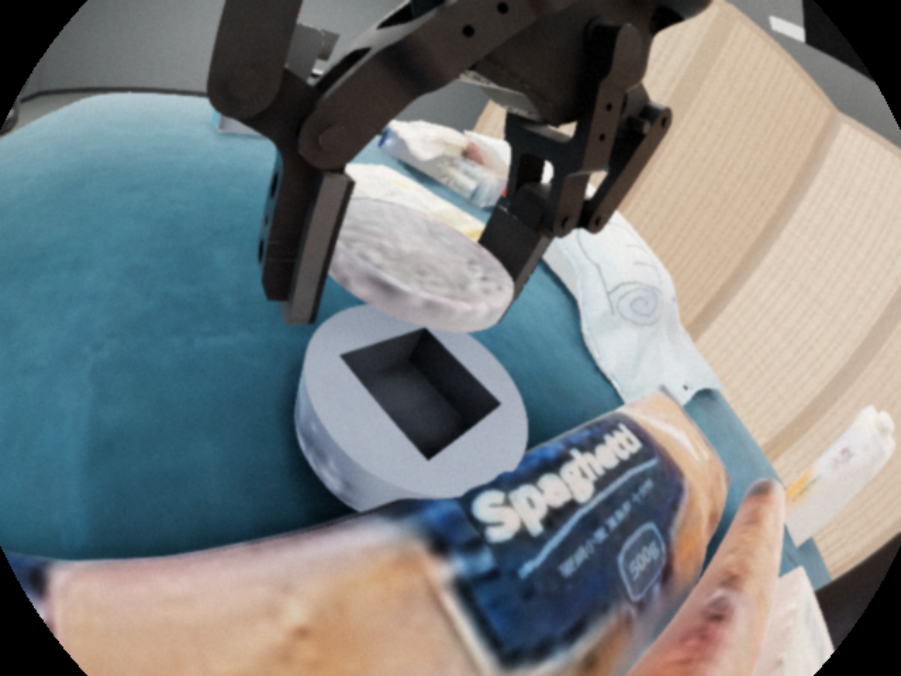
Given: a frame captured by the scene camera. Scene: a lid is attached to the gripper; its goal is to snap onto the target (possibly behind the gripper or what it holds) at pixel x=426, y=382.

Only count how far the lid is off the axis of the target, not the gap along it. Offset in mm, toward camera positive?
-28.8 mm
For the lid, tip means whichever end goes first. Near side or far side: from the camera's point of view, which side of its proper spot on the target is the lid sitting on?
Far side
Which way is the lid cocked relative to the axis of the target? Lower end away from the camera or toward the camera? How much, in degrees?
Toward, 1.4 degrees
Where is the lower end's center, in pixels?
(412, 261)
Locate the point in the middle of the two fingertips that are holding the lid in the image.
(399, 301)
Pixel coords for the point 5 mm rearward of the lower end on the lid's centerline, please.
(419, 247)
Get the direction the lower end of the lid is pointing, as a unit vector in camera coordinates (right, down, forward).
[-0.44, 0.72, 0.53]
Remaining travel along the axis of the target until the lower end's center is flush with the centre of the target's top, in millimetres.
12.9 mm
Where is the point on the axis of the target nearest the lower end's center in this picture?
(450, 345)
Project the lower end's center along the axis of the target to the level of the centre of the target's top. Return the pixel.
(396, 295)
